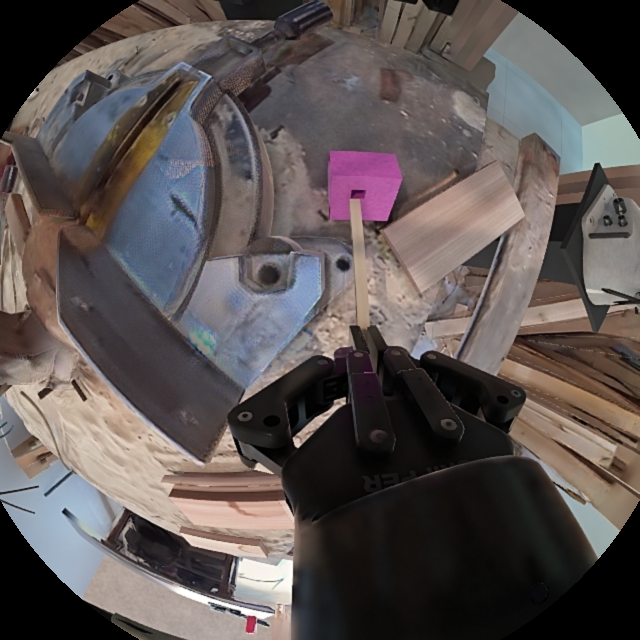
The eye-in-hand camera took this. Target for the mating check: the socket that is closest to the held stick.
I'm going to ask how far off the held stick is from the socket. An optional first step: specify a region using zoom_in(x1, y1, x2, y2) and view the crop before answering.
zoom_in(310, 150, 410, 250)
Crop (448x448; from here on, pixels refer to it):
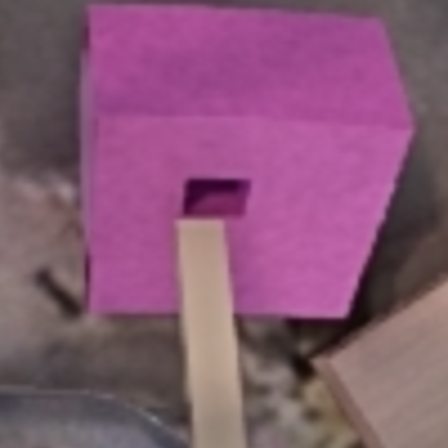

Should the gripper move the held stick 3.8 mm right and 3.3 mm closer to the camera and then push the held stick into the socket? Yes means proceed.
No. Swing the held stick's back end 6 degrees closer to the camera, pivoting on its leading end. Then make that move, and guide it straight in.

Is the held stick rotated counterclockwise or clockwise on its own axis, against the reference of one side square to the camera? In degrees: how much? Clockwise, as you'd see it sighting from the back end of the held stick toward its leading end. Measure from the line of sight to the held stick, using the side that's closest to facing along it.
Hard to tell from this view: probably between 31 degrees clockwise and 4 degrees counterclockwise. I'd look again from closer, or from another side.
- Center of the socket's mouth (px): [216, 197]
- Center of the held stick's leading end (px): [198, 230]
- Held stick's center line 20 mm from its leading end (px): [207, 326]
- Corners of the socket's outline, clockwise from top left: [186, 177], [251, 179], [243, 217], [181, 215]
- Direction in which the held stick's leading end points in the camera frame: [-0.02, -0.99, 0.14]
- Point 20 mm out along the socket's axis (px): [227, 285]
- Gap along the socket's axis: 4.5 mm
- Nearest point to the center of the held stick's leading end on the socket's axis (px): [218, 216]
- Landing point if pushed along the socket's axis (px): [195, 211]
